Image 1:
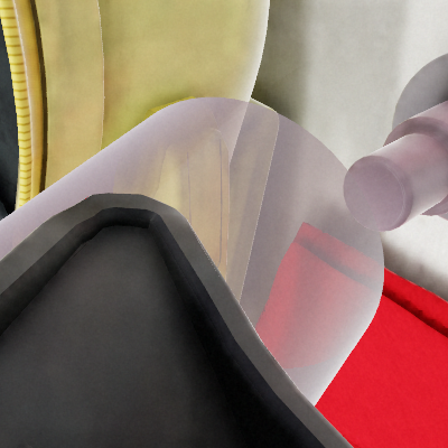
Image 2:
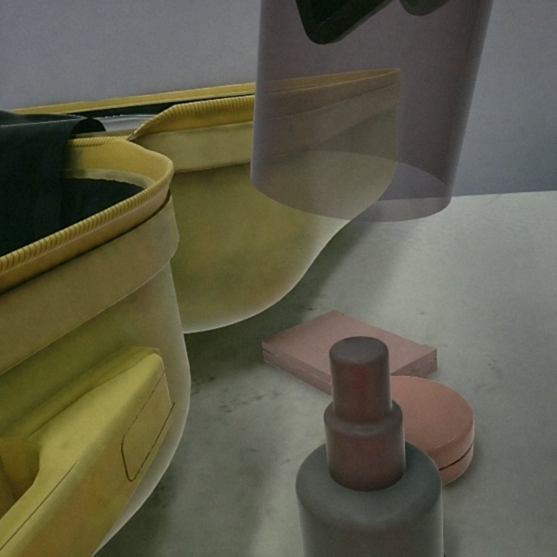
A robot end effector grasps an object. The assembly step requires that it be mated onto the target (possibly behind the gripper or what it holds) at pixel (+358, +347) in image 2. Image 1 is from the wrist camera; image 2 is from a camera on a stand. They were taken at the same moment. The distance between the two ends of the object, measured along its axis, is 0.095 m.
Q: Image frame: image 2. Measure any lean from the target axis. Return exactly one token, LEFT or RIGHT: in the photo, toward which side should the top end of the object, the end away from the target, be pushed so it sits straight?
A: LEFT
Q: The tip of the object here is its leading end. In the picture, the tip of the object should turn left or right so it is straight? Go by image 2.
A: right
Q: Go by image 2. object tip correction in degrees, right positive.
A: 10.8
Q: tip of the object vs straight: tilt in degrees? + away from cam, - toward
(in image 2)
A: +6.8°
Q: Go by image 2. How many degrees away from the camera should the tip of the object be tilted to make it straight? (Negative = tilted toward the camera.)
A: -6.8°
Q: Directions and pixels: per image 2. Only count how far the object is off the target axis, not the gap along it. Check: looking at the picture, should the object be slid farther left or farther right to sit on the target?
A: Farther left
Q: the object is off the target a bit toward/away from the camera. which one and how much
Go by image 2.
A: away, 5.5 mm
